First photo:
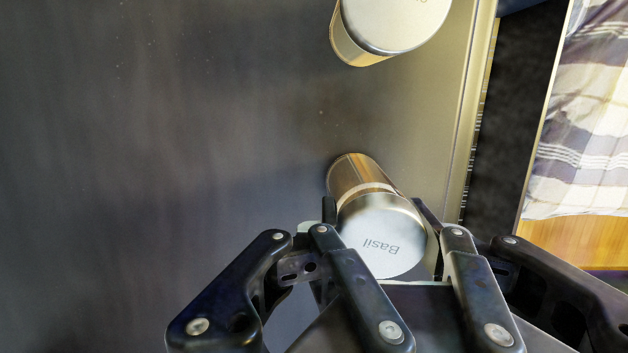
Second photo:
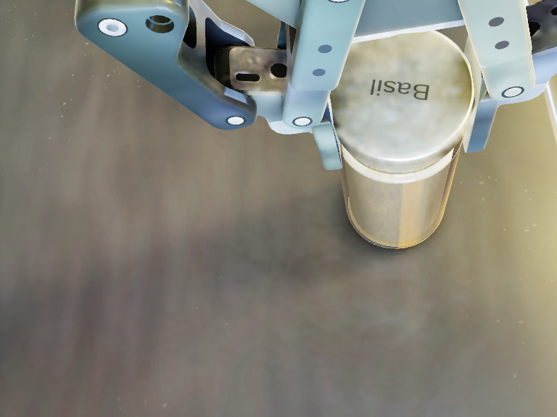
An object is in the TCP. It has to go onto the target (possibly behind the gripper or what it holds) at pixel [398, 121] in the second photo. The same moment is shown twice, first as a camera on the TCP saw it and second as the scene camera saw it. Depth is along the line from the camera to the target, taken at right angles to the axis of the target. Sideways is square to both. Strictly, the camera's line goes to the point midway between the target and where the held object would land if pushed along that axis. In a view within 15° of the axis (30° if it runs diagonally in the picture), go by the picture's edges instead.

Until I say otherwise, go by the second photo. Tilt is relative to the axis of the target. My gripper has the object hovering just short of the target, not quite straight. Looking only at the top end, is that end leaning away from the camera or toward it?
Toward the camera.

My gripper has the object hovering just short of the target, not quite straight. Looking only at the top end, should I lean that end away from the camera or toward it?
Away from the camera.
